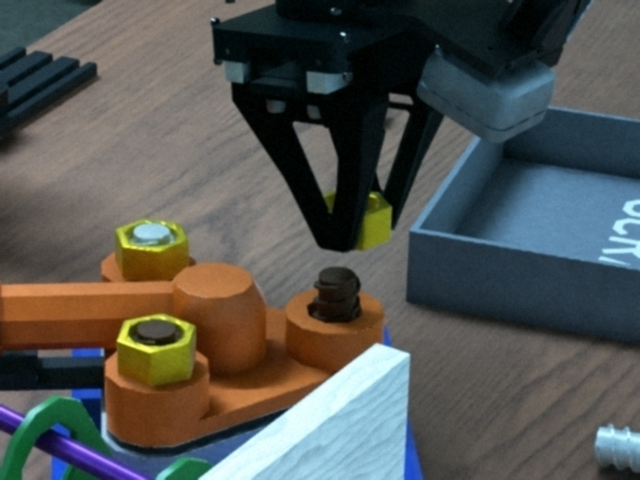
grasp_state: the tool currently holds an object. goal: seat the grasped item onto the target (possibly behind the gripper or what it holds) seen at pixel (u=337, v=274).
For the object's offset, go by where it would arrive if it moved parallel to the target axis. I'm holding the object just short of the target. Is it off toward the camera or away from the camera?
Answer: It's off away from the camera.
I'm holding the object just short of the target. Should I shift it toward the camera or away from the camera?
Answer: I should shift it toward the camera.
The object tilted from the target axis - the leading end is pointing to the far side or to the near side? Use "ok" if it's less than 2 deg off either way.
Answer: near side
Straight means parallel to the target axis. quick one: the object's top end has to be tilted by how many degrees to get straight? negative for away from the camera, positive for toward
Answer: +5°
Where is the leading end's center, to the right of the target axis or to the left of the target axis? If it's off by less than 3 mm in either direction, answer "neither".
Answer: right
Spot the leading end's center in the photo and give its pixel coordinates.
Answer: (350,236)
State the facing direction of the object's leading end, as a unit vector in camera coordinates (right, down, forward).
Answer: [-0.02, 0.93, 0.37]
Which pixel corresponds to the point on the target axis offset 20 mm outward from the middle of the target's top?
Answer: (339,232)
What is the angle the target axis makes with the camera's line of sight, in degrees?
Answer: 63
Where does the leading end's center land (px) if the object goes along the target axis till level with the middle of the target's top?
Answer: (349,271)
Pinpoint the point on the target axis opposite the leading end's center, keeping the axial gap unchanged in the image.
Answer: (338,239)
